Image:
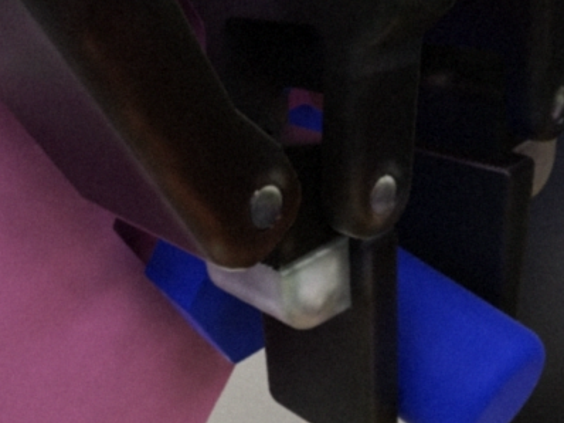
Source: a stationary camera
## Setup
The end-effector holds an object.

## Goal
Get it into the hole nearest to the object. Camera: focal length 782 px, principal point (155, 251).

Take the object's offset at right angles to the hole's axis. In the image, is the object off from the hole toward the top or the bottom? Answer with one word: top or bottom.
bottom

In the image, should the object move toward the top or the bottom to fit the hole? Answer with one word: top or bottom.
top

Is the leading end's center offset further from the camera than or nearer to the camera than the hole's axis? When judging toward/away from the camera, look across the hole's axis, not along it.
Further

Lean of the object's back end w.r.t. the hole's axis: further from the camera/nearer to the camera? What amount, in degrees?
0°

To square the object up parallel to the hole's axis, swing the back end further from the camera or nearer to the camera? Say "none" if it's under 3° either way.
none

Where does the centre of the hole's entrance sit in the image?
(227, 176)

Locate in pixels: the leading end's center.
(246, 221)

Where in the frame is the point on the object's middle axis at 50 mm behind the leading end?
(465, 377)

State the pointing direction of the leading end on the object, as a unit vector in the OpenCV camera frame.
[-0.60, -0.50, 0.62]

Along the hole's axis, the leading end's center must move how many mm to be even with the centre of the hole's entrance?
2 mm

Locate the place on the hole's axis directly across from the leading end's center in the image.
(233, 181)

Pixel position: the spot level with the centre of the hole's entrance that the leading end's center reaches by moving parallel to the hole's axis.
(240, 216)
